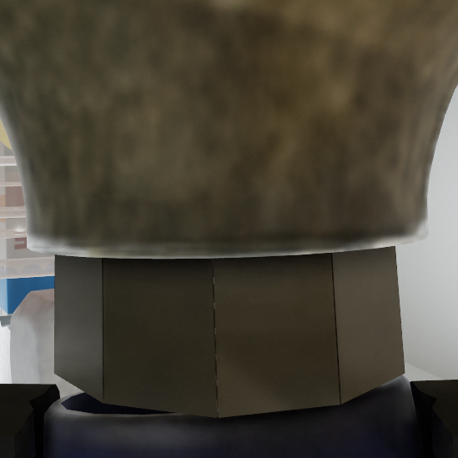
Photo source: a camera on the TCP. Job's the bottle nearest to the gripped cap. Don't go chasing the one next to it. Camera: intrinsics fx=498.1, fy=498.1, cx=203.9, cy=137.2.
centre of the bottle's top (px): [229, 343]
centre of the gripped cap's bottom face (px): [225, 383]
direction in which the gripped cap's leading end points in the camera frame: [-0.08, -0.93, 0.35]
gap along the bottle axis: 8.6 mm
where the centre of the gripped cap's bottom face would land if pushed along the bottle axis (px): [223, 329]

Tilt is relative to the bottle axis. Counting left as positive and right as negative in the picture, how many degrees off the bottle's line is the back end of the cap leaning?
-3.6°

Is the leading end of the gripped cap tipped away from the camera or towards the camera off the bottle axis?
away

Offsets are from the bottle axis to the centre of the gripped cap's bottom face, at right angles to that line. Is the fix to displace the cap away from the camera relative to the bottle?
No

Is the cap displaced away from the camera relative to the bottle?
Yes
